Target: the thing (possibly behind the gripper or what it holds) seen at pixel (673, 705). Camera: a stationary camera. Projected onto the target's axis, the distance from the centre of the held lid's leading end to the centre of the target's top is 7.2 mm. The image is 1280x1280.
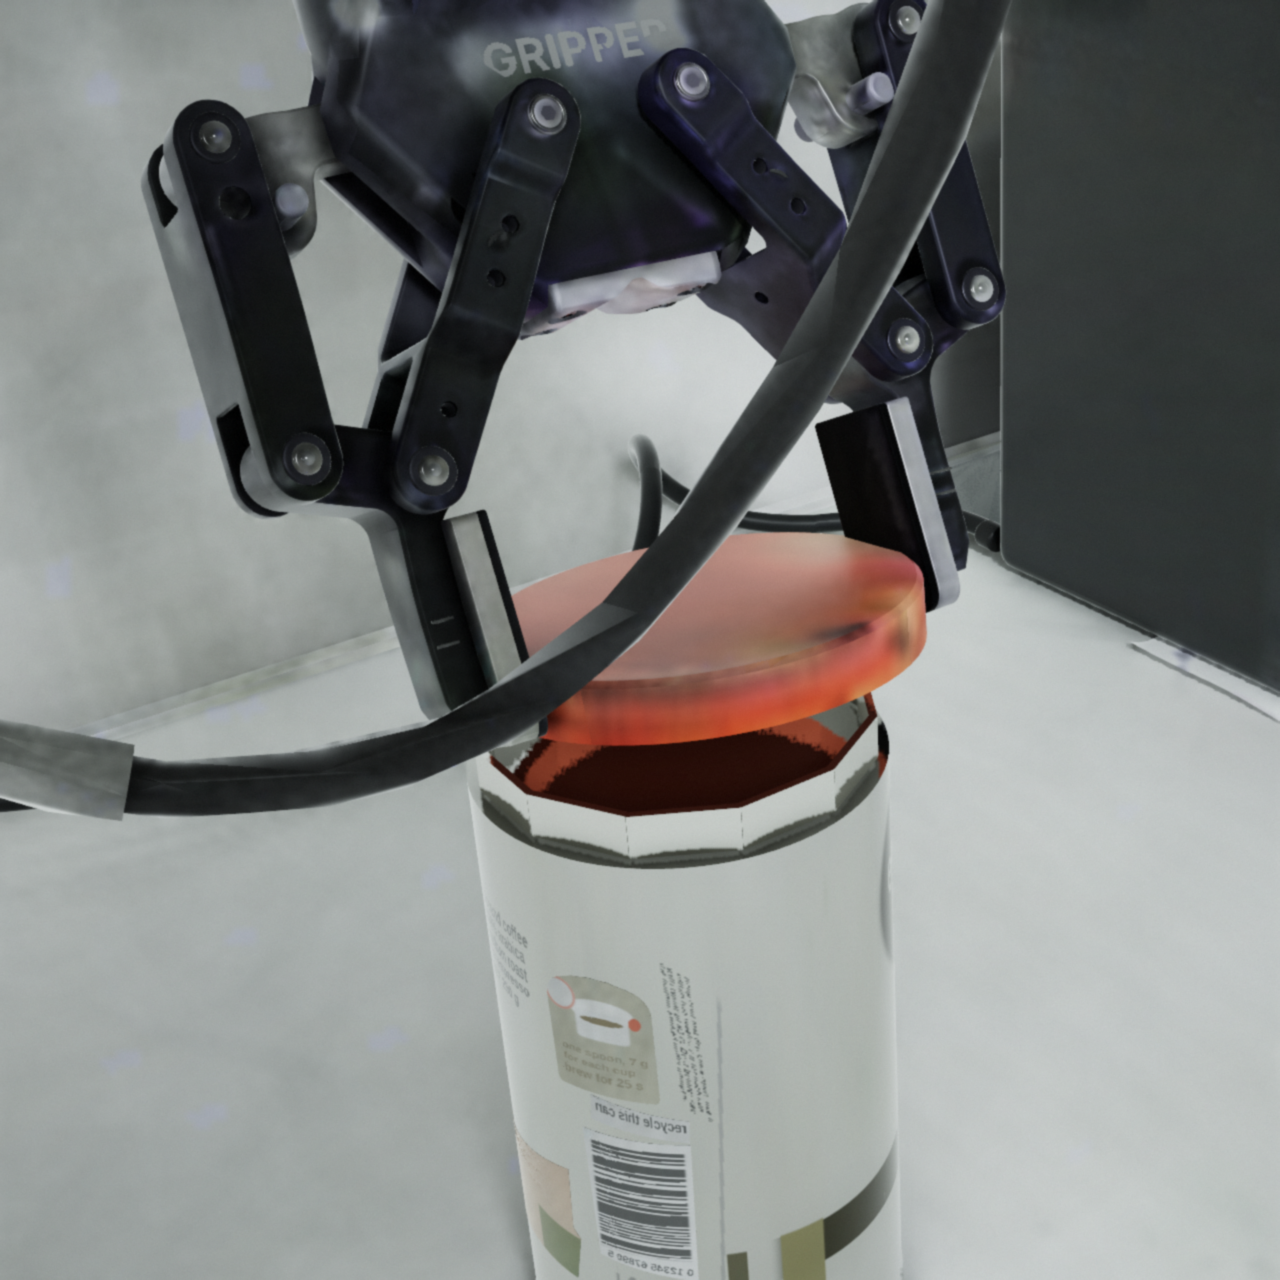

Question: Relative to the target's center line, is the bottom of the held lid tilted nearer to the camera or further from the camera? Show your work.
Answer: If it were straight, the held lid would be seen about 62° from end-on
It's seen about 71° from end-on
Its upper end leans 71 - 62 = 9° further from the camera, so its bottom points nearer to the camera
Answer: nearer
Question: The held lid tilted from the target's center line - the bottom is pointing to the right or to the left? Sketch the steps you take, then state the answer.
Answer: Bottom at (703, 658)
10 mm back along its center line: (694, 602)
If it were straight, that would be at (699, 605)
The difference has a component of 4.5 px to the left
At about 5.96 px/mm, that's 4.5 / 5.96 = 0.8 mm
Its upper end leans asin(0.8 / 10) = 5° that way, so its bottom points to the right
Answer: right
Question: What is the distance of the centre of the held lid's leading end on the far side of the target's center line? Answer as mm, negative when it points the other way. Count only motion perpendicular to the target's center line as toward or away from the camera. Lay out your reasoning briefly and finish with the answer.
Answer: Bottom at (703, 658), target at (673, 705)
Gap along the axis ≈ 7.2 mm
Pushed straight on, it lands at (705, 695)
Its miss has a component of 8.2 px further from the camera
Scale that way ≈ 2.88 px/mm
Offset = 8.2 / 2.88 = 2.8 mm
Answer: 2.8
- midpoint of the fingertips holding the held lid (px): (741, 724)
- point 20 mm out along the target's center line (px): (664, 600)
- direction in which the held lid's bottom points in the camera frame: [0.16, 0.94, 0.31]
